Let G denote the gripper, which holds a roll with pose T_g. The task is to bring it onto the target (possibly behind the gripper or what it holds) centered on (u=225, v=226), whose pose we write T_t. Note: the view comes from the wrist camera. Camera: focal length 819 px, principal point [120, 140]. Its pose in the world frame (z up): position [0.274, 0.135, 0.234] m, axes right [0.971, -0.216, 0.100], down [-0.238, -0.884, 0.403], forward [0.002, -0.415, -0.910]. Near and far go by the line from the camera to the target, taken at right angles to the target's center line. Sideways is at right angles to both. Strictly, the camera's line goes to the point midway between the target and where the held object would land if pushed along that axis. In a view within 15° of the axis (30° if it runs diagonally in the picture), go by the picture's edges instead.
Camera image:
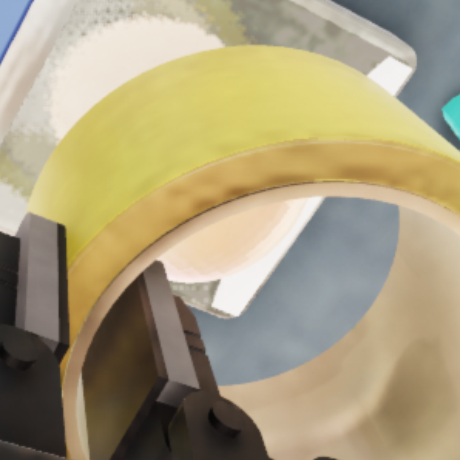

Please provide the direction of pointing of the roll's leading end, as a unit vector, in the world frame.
[0.00, -0.02, -1.00]
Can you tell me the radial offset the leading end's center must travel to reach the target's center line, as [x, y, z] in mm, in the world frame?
[-1.1, 6.3, 0.0]
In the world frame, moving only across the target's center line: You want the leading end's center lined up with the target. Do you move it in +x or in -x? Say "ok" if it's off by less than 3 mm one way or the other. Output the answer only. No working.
ok
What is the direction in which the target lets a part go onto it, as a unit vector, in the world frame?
[0.00, 0.00, -1.00]
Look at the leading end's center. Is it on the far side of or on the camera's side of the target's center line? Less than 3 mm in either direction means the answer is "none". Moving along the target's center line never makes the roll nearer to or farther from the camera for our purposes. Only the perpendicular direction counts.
Far side
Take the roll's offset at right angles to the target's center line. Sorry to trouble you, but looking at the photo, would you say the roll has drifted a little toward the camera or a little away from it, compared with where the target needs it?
away
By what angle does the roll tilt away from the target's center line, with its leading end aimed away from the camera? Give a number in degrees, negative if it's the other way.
0.9
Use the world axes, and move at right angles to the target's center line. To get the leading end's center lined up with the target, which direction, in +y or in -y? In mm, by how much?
6 mm +y
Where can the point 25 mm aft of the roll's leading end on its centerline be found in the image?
[261, 310]
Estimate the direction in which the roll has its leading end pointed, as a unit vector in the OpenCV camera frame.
[-0.10, -0.39, 0.92]
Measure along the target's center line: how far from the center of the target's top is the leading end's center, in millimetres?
1 mm
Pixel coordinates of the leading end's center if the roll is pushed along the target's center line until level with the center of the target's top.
[234, 247]
